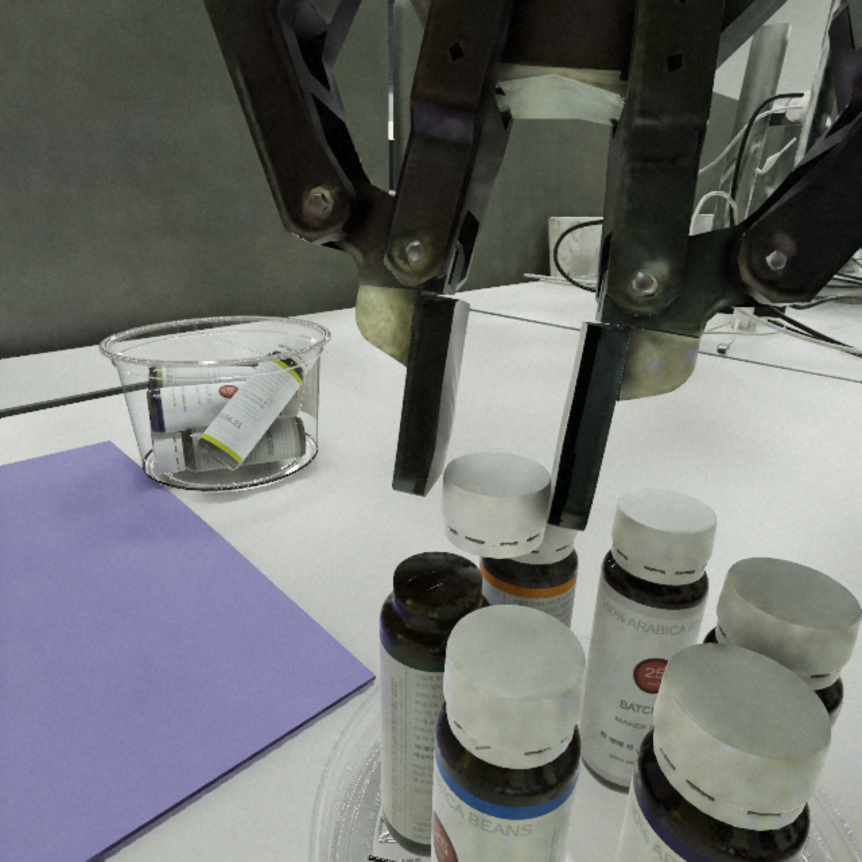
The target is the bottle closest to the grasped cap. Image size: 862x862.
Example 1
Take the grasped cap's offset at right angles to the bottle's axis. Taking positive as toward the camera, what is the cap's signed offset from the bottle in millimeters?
-6 mm
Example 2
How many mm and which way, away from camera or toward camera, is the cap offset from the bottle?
6 mm away from the camera.
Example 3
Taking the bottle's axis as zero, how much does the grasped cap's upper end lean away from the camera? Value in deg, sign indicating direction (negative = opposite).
0
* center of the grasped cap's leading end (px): (493, 530)
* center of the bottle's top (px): (437, 576)
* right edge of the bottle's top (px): (483, 579)
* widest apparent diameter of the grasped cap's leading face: 100 px
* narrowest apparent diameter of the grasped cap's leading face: 52 px
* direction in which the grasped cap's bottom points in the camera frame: [-0.02, 0.93, 0.36]
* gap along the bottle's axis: 8 mm
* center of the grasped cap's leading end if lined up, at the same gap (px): (438, 542)
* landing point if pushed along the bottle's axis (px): (491, 563)
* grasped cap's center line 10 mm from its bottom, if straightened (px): (496, 487)
